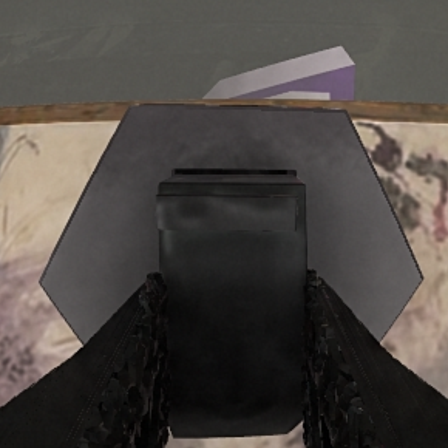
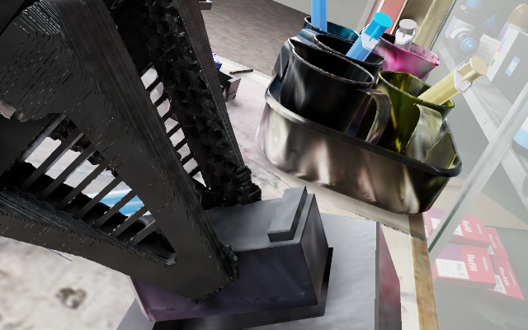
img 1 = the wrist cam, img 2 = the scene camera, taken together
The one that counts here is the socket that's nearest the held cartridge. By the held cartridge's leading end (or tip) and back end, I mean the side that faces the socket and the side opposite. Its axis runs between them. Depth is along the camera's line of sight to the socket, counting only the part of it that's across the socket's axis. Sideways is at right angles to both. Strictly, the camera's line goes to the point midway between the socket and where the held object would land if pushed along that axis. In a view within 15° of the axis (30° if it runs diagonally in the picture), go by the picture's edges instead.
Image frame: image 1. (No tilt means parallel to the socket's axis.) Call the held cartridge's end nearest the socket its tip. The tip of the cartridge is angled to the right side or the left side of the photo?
It is angled to the right side.
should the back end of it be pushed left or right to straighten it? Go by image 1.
right
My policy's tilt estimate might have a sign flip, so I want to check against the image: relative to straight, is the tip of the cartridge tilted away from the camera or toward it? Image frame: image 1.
The tip is tilted away from the camera.
